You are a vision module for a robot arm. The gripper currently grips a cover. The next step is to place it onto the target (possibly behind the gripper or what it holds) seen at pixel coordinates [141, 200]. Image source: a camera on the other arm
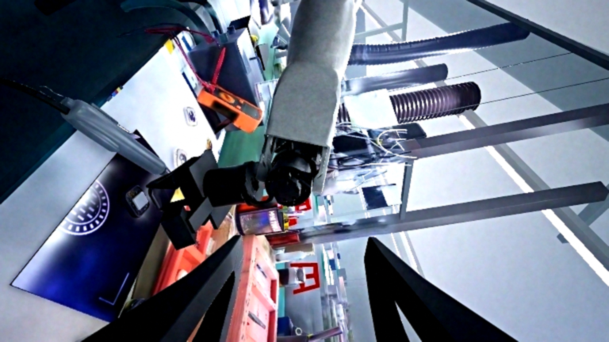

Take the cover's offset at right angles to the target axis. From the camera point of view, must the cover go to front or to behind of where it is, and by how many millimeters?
To front, 3.0 mm

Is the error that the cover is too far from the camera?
Yes

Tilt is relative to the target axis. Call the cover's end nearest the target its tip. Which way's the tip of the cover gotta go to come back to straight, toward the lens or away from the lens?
Away

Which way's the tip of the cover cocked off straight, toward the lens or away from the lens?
Toward

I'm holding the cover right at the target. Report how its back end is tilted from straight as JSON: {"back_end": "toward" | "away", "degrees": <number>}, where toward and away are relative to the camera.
{"back_end": "away", "degrees": 4}
